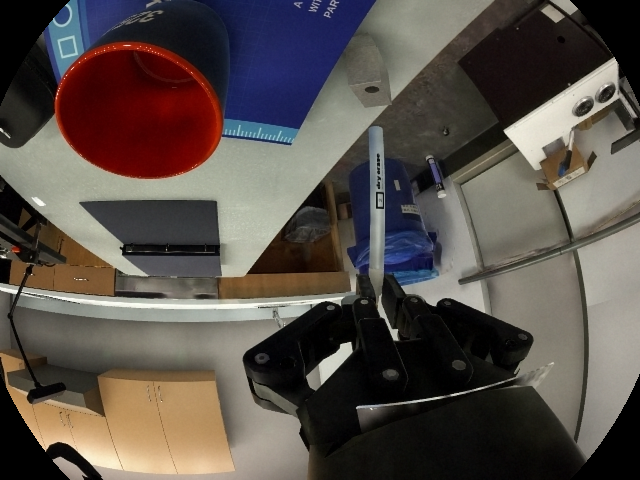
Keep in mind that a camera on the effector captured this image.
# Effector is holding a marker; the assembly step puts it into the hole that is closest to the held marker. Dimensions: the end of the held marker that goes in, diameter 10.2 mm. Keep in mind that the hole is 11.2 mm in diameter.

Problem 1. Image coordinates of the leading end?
(375, 128)
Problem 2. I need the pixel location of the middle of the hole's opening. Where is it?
(372, 89)
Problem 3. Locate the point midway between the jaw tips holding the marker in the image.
(373, 287)
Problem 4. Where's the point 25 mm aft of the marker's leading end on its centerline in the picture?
(376, 160)
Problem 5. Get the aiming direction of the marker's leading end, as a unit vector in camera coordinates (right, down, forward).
[0.01, -1.00, -0.05]
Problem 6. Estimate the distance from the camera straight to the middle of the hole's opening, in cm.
19.5 cm
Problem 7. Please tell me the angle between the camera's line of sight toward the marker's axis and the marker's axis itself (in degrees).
66
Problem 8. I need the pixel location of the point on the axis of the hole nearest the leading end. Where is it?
(375, 129)
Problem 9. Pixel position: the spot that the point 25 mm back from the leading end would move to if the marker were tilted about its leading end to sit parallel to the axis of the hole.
(377, 161)
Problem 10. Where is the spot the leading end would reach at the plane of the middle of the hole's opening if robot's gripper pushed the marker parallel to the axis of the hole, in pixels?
(372, 88)
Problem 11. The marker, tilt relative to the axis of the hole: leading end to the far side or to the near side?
Far side
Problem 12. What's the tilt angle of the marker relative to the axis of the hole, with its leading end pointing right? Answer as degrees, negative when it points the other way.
0
